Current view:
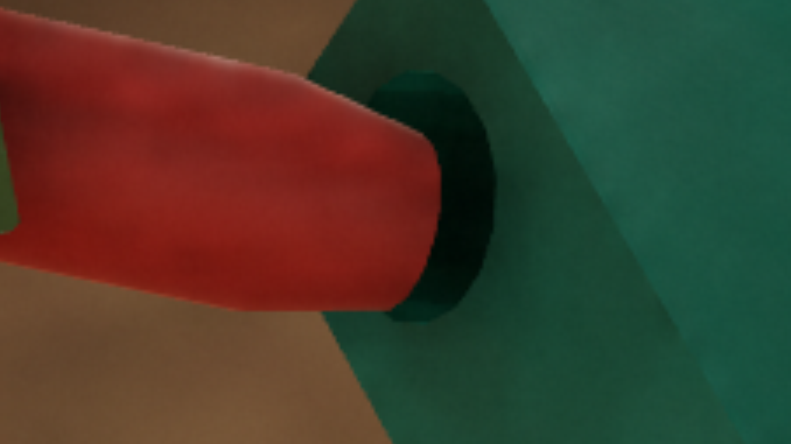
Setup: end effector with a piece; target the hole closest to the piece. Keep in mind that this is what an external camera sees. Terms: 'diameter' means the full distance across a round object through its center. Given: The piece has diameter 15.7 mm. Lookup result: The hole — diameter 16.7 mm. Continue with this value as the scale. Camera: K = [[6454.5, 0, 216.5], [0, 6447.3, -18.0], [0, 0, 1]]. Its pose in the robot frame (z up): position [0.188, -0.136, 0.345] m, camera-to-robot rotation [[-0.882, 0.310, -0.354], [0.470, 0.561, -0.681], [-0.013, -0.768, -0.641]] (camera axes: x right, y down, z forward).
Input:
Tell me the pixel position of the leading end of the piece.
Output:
(398, 221)

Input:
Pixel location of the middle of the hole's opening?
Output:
(415, 197)

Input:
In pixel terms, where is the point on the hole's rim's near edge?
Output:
(496, 199)

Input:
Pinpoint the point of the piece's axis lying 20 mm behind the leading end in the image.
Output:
(123, 162)

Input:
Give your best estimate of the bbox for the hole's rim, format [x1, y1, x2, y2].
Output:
[338, 71, 495, 323]

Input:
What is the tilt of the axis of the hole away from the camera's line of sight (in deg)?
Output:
52 degrees

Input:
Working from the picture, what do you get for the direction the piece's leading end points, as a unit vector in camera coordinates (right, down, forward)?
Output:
[0.89, 0.20, 0.40]

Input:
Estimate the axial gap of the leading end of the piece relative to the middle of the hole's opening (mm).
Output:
4.2 mm

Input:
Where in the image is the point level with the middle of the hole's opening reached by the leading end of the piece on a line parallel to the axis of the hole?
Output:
(448, 222)

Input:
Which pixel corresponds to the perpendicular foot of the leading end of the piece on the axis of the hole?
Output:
(365, 195)

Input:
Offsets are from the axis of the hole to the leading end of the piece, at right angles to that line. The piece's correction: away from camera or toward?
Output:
Away from the camera.

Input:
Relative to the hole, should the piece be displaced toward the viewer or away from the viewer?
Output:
Away from the viewer

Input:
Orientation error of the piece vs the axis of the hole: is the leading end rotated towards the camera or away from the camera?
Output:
Towards

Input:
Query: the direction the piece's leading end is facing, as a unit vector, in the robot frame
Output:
[-0.87, 0.26, -0.42]

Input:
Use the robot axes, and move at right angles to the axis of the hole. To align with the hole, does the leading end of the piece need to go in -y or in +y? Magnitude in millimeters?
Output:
-y, 3.9 mm

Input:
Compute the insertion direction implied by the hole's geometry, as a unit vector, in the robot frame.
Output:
[-0.90, 0.00, -0.43]
